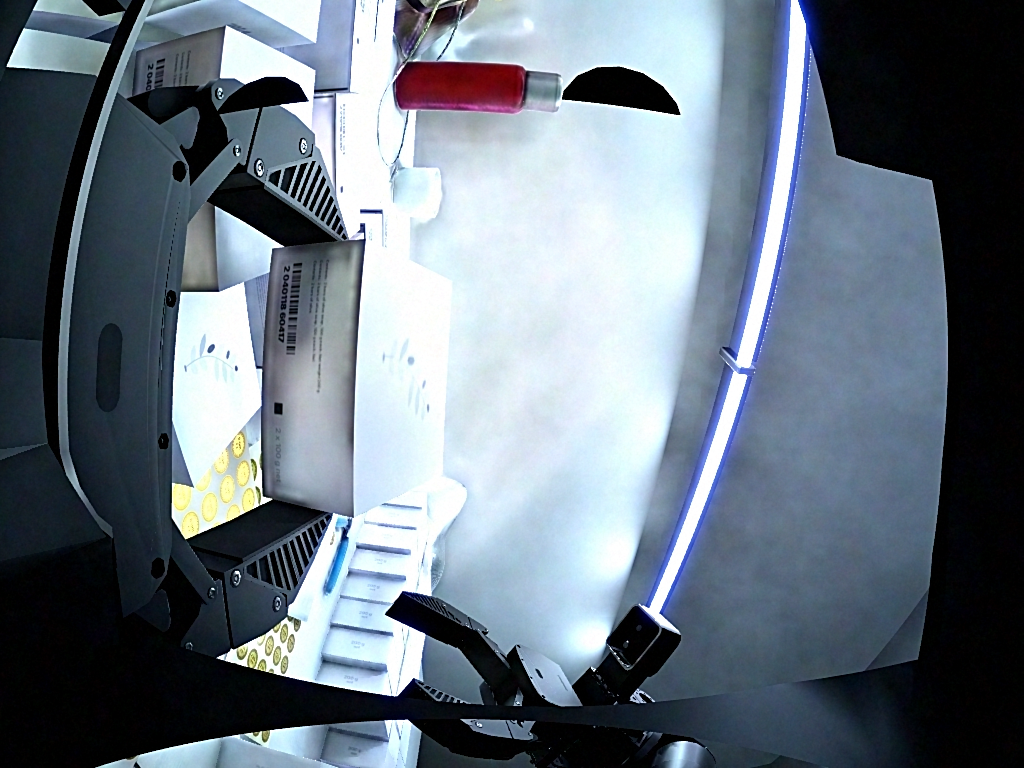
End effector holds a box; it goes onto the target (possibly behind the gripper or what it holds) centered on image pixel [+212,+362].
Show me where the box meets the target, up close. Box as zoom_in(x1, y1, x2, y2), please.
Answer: zoom_in(110, 170, 580, 640)
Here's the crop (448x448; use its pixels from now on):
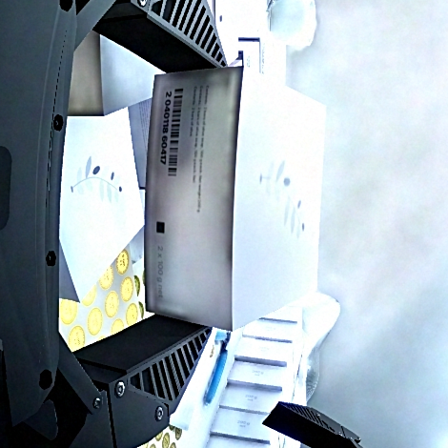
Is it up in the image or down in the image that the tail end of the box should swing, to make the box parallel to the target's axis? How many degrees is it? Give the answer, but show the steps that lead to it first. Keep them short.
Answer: Leading end at (203,193)
30 mm back along its center line: (254,197)
If it were straight, that would be at (260,198)
The difference has a component of 1.1 px up in the image
At about 2.09 px/mm, that's 1.1 / 2.09 = 0.5 mm
Its tail end leans asin(0.5 / 30) = 1° that way, so its leading end points down in the image
Answer: Down, 1°
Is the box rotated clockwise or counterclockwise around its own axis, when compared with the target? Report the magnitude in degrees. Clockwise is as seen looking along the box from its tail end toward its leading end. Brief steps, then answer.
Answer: Across its leading end, its midline runs from (202,293) to (210,93)
Matched to the target, that would run from (225,277) to (182,95)
So it's rolled about 26° clockwise
Answer: Clockwise, 26°
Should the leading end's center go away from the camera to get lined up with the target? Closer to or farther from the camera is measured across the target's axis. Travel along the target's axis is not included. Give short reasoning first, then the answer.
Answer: Leading end at (203,193), target at (98,183)
Gap along the axis ≈ 70.3 mm
Pushed straight on, it lands at (91,184)
Its miss has a component of 6.9 px toward the camera
Scale that way ≈ 0.97 px/mm
Offset = 6.9 / 0.97 = 7.1 mm
Answer: Yes
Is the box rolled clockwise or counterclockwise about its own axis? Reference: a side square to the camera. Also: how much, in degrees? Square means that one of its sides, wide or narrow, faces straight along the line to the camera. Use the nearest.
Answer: Counterclockwise, 2°
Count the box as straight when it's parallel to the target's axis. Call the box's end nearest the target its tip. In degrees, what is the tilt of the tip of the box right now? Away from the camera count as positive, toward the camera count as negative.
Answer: +15°
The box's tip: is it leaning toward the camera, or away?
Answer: away
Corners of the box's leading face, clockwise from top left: (154,74), (253,107), (245,280), (145,311)
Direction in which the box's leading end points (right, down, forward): [-0.97, -0.06, 0.24]
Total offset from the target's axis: 7.2 mm
